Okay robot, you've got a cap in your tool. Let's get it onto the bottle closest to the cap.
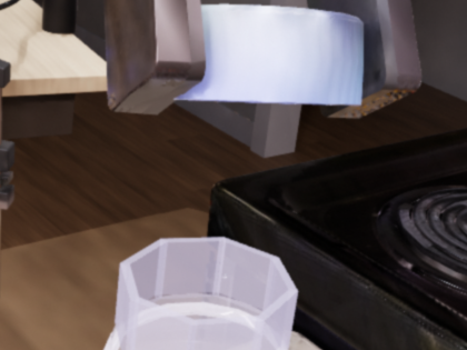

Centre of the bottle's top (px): (209, 276)
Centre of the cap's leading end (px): (258, 102)
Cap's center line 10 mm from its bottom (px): (260, 40)
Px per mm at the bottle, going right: 6.5
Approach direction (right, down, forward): [-0.17, 0.92, 0.34]
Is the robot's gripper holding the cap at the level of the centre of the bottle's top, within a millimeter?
No
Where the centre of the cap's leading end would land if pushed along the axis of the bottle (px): (239, 238)
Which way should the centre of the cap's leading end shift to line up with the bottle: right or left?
Left
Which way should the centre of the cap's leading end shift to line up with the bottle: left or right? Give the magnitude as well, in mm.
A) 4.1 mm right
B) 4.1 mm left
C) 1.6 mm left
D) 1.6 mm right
B
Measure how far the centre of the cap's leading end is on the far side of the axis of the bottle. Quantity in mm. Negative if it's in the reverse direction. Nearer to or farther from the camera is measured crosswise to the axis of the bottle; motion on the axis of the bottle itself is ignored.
13.9
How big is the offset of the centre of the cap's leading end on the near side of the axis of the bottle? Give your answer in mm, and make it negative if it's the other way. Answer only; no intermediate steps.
-13.9
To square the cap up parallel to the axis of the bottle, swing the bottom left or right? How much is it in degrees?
Left, 5.7°
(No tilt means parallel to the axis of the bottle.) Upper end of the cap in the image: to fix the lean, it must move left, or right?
right
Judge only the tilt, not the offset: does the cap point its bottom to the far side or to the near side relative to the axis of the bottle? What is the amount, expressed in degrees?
Near side, 18.7°
